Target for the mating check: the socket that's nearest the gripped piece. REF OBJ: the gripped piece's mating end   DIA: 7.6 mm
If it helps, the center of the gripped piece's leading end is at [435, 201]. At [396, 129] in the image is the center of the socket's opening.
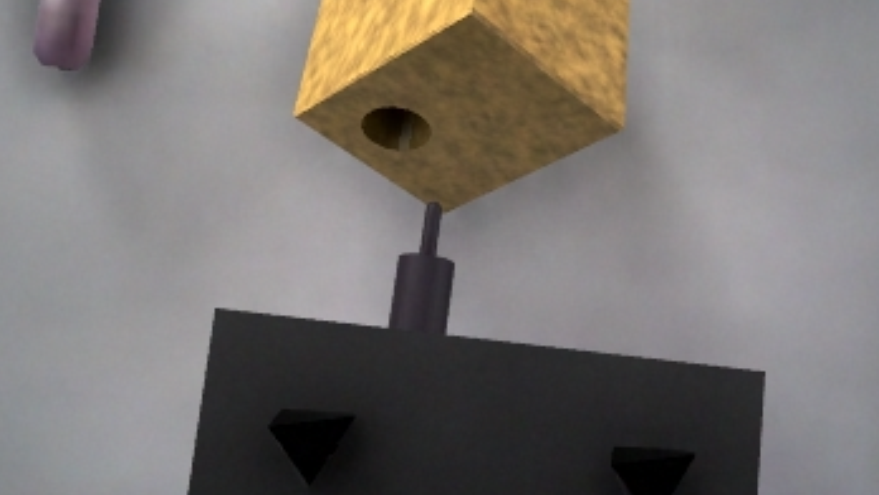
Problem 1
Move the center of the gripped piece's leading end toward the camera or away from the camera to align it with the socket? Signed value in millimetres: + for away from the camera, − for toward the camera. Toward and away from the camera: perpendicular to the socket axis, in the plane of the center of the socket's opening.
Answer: 0

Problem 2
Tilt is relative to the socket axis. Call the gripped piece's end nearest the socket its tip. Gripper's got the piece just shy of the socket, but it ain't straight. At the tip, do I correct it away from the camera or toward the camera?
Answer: Away

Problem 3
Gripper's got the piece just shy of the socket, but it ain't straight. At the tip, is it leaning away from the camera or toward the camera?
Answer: Toward
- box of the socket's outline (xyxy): [361, 106, 430, 150]
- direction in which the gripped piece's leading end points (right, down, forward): [0.13, -0.93, 0.35]
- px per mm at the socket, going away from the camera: 4.3
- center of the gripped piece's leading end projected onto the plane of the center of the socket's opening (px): [444, 138]
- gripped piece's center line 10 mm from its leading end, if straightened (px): [425, 264]
